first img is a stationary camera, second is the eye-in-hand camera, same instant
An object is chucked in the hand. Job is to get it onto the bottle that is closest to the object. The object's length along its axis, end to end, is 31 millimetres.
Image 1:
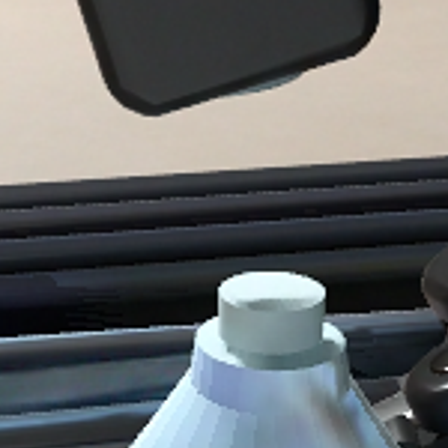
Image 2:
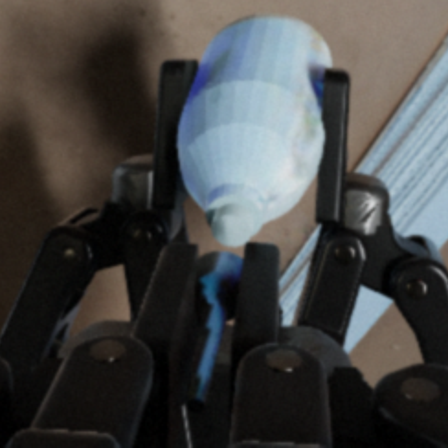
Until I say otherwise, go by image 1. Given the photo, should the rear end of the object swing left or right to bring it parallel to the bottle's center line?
Right
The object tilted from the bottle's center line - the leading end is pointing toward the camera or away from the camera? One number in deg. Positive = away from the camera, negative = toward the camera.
-1
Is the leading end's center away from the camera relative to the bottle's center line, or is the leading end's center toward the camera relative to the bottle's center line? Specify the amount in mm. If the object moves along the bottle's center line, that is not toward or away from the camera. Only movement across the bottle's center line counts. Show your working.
Image 1: leading end at (225, 75), bottle at (271, 291)
Image 2: leading end at (221, 279), bottle at (231, 231)
Let g be the gap along the axis, d the offset away from image 1's camera, and s the offset to the right in image 1
s ≈ -4.4 mm
In image 1 it looks 17.3 mm out along the axis: 0.93 g + 0.38 d + 0.01 s = 17.3
In image 2 it looks 0.1 mm across the axis (right is positive): 0.99 d + 0.11 s = 0.1
Solving: g = 18.4 mm, d = 0.6 mm
So: 0.6 mm away
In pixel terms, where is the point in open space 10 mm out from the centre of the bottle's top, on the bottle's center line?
(275, 179)
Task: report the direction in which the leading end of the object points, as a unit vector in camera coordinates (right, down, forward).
[0.11, 0.92, 0.37]
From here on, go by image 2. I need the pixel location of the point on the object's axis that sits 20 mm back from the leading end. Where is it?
(205, 352)
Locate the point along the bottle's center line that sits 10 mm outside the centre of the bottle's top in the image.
(224, 264)
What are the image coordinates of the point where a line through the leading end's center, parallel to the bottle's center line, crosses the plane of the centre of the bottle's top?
(235, 216)
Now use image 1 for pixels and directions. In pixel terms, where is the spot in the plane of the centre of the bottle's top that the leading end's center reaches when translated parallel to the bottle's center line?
(220, 287)
